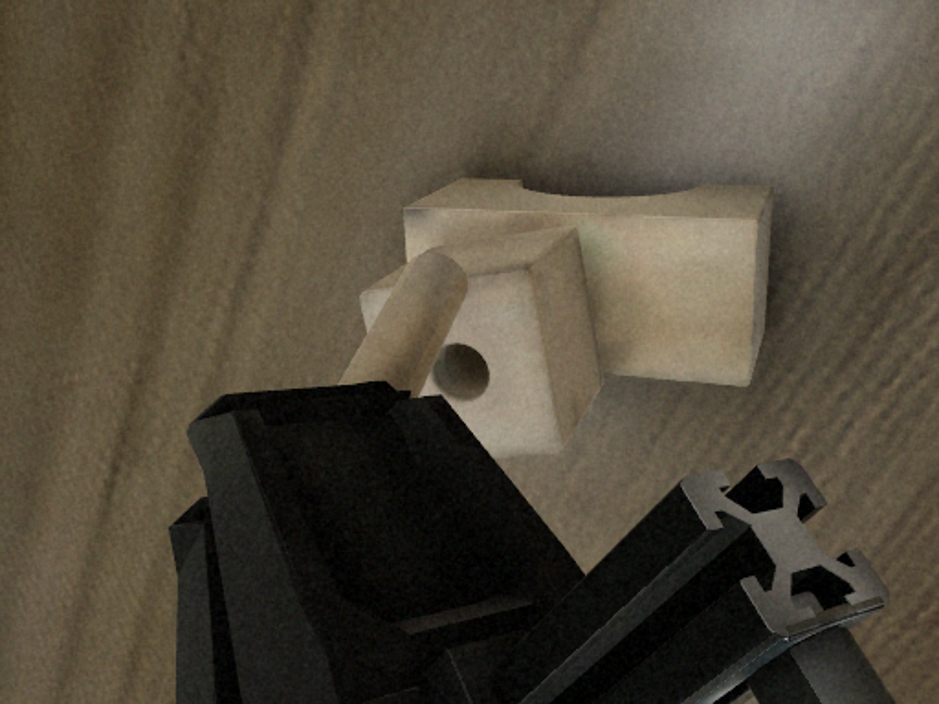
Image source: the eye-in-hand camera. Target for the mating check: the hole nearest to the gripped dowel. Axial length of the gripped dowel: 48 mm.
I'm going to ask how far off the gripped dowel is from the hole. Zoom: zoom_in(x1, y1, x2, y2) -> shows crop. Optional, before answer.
zoom_in(240, 80, 650, 490)
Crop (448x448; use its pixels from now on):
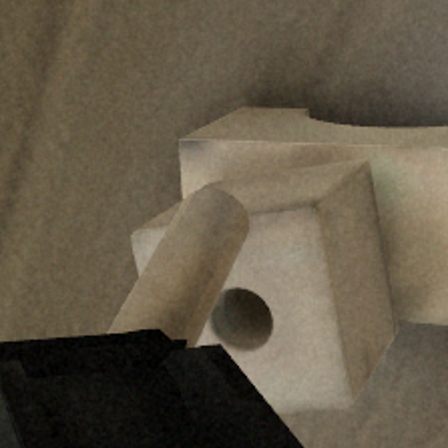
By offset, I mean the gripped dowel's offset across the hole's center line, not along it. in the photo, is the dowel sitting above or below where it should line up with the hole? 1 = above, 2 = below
1
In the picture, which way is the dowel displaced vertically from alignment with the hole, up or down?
Up
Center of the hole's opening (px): (240, 320)
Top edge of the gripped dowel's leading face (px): (212, 186)
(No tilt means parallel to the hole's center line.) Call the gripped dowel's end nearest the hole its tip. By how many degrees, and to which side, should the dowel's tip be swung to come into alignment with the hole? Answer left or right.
5 degrees, right
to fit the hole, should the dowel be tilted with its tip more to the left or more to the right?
right
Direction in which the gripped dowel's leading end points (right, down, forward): [0.25, -0.59, 0.77]
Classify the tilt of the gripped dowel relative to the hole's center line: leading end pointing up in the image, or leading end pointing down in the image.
Up
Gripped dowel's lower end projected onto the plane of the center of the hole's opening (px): (244, 197)
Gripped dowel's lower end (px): (215, 217)
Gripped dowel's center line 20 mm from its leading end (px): (166, 311)
